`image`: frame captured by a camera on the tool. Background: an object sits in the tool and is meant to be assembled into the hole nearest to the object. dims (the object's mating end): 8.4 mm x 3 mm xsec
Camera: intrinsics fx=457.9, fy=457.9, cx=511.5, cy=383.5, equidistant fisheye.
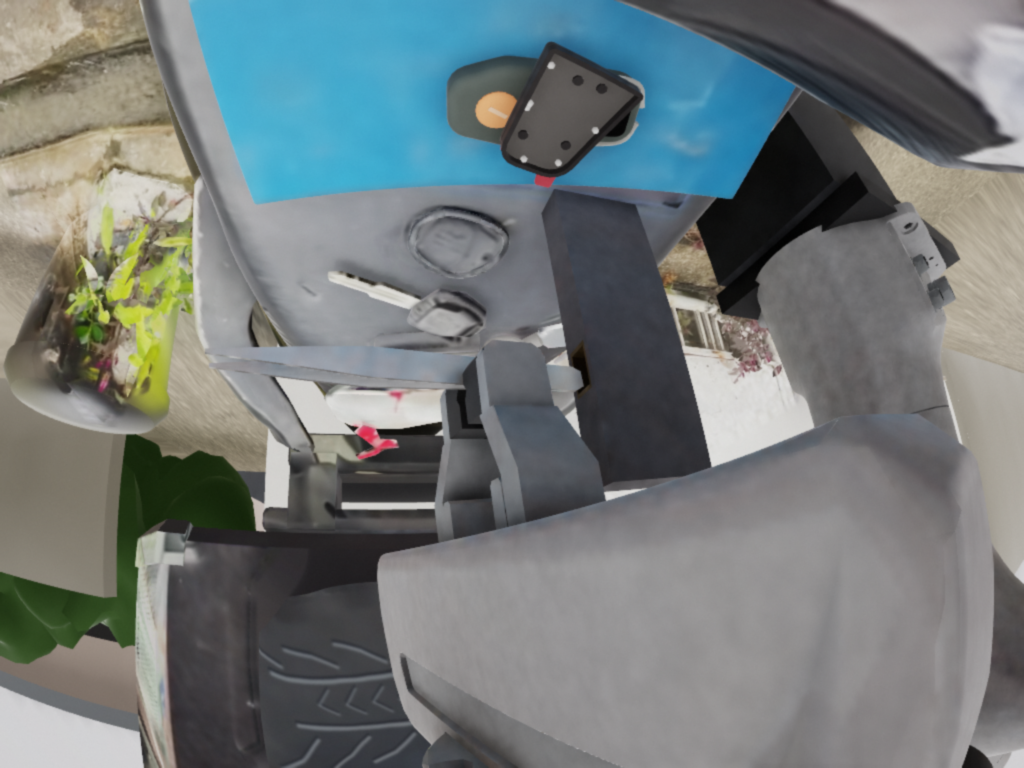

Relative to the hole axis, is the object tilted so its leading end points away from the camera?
Yes
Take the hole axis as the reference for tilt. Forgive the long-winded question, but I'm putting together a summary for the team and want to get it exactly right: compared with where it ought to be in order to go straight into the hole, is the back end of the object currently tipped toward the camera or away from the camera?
Toward
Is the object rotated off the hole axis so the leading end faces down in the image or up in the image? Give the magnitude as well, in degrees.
Down, 1.0 degrees
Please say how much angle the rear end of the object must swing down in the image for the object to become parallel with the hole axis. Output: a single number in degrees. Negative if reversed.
+1.0
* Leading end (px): (580, 379)
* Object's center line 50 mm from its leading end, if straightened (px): (421, 373)
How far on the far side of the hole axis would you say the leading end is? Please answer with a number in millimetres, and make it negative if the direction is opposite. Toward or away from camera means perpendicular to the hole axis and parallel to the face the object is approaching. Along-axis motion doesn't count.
-5.0
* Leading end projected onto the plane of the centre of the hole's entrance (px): (587, 380)
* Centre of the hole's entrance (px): (580, 369)
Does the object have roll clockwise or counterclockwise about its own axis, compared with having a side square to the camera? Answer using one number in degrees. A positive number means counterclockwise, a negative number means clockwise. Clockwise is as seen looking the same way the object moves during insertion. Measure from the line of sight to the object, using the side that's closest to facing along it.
+25.0
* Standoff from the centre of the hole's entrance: 2.3 mm
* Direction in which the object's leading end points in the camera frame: [0.88, 0.05, 0.47]
